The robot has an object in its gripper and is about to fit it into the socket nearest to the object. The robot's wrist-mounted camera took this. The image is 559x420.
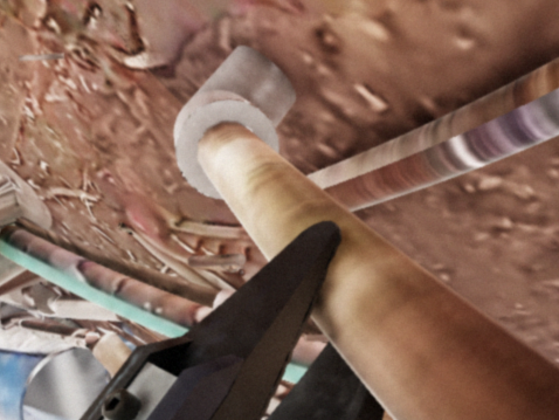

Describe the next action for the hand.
Tilt the object's back end 8 degrees left and 6 degrees up in the image, pivoting on its leading end. Shift the object 1.5 mm right and 1.8 mm down in the image. Then push it straight in.

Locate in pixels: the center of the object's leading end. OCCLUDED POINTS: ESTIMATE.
[227, 151]

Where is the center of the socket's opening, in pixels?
[228, 150]

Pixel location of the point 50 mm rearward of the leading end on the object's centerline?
[282, 209]

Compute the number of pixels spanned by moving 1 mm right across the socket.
3.2

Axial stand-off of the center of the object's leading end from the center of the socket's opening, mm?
Can't tell exactly from nearly end-on: about 0 to 16 mm. A side view would settle it.

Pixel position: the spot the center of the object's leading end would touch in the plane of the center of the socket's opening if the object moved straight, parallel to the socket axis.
[223, 144]
